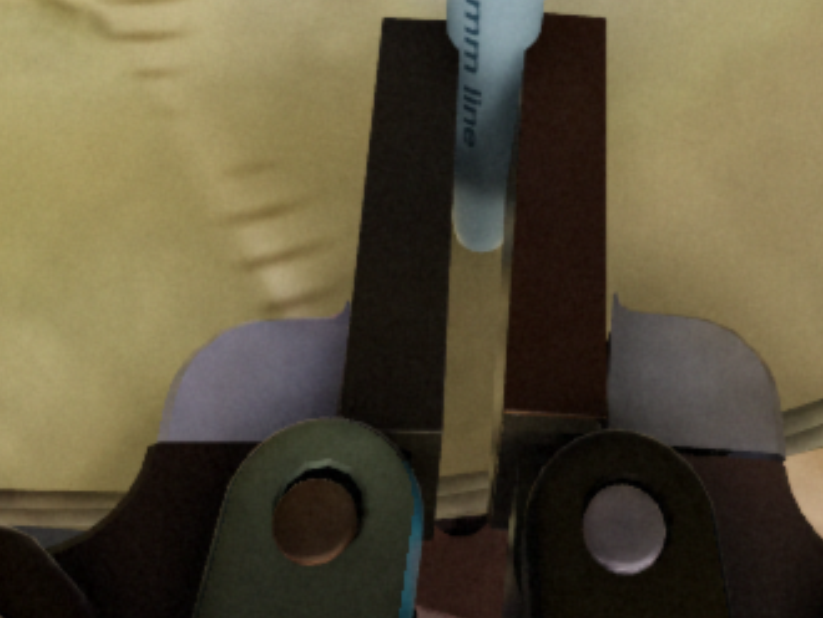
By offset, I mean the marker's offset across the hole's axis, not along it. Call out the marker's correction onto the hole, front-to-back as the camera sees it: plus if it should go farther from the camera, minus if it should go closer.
-2 mm

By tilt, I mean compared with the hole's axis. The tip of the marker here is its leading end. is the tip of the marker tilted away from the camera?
no
